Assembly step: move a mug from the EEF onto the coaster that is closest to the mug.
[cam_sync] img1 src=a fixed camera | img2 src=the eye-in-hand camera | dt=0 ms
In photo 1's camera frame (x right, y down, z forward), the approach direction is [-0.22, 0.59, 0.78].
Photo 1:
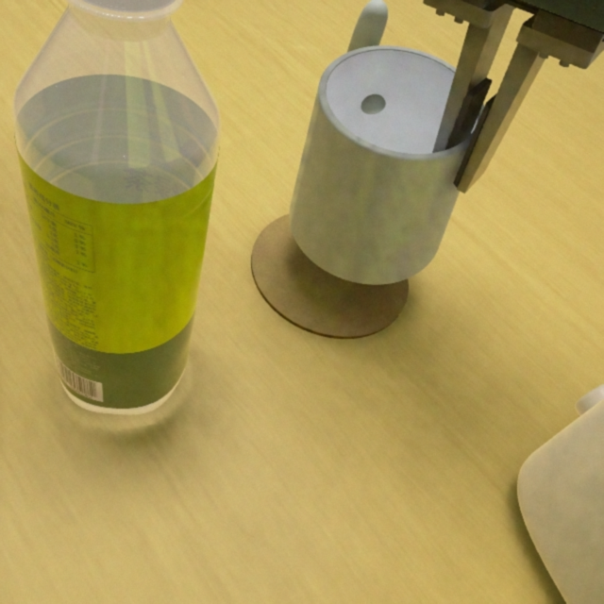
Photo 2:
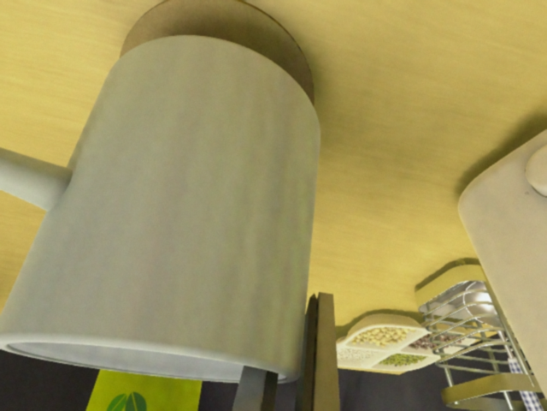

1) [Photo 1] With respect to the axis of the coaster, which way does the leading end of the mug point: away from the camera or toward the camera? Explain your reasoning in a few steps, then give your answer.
If it were straight, the mug would be seen about 48° from end-on
It's seen about 41° from end-on
Its rear end leans 48 - 41 = 7° toward the camera, so its leading end points away from the camera
=> away
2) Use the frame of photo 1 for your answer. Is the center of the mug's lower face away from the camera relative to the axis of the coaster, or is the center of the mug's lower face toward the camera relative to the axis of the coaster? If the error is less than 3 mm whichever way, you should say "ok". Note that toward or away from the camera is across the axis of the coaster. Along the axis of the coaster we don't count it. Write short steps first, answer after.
Photo 1: leading end at (365, 222), coaster at (331, 268)
Photo 2: leading end at (215, 135), coaster at (218, 104)
Let g be the gap along the axis, d the offset away from photo 1's camera, and s the offset to the right in photo 1
s ≈ 7.5 mm
In photo 1 it looks 31.9 mm out along the axis: 0.68 g + 0.73 d - 0.01 s = 31.9
In photo 2 it looks 12.6 mm out along the axis: 0.55 g - 0.69 d - 0.47 s = 12.6
Solving: g = 38.9 mm, d = 7.6 mm
=> away
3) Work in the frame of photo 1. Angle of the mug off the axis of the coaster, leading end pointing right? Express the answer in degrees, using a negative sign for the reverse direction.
5
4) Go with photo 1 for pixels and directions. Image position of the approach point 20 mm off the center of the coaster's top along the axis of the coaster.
(340, 247)
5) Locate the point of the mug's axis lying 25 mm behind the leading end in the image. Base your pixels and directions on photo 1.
(373, 193)
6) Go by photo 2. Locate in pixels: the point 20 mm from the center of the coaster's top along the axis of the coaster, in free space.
(212, 127)
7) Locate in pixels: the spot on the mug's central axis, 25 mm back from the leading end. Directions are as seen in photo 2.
(204, 182)
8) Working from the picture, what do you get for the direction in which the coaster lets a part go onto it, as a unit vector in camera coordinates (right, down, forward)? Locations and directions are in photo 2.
[0.03, -0.76, 0.65]
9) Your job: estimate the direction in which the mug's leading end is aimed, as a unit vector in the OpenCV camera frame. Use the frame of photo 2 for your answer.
[0.08, -0.84, 0.54]
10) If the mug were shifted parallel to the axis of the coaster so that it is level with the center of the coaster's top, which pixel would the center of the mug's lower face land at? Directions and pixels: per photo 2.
(226, 88)
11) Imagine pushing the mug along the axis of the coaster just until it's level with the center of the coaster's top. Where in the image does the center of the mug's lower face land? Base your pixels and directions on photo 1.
(346, 264)
